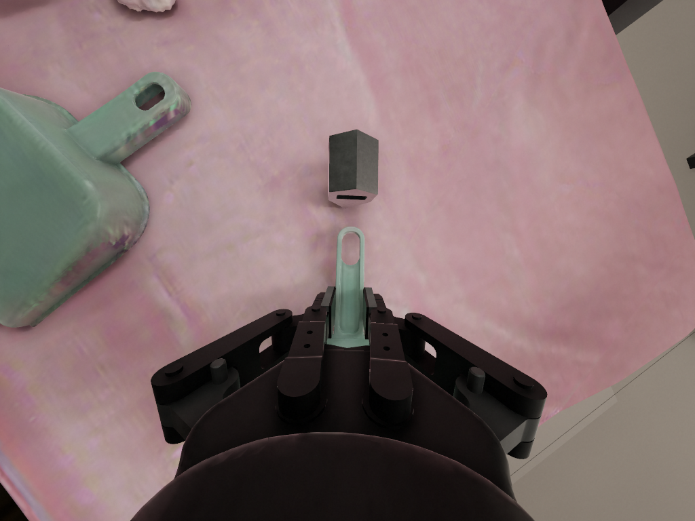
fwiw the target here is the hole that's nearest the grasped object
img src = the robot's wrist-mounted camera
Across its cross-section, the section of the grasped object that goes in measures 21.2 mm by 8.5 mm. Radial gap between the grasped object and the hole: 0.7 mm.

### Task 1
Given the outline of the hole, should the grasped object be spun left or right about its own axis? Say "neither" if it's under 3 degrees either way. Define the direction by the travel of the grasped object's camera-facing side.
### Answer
Right
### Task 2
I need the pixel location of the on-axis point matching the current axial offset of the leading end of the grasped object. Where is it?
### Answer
[351, 226]
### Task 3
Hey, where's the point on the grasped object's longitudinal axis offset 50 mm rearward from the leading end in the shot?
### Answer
[349, 292]
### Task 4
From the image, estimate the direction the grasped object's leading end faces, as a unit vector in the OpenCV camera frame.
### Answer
[0.02, -1.00, 0.02]
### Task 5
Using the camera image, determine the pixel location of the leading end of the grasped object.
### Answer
[351, 227]
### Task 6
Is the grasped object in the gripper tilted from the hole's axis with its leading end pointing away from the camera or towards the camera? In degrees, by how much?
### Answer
Away, 2 degrees
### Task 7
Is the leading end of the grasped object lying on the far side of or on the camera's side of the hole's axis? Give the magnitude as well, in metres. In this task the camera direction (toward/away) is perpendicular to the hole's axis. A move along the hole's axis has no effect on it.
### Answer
Hard to tell from this view: probably between 0.0010 m to the far side and 0.0130 m to the far side. I'd look again from closer, or from another side.
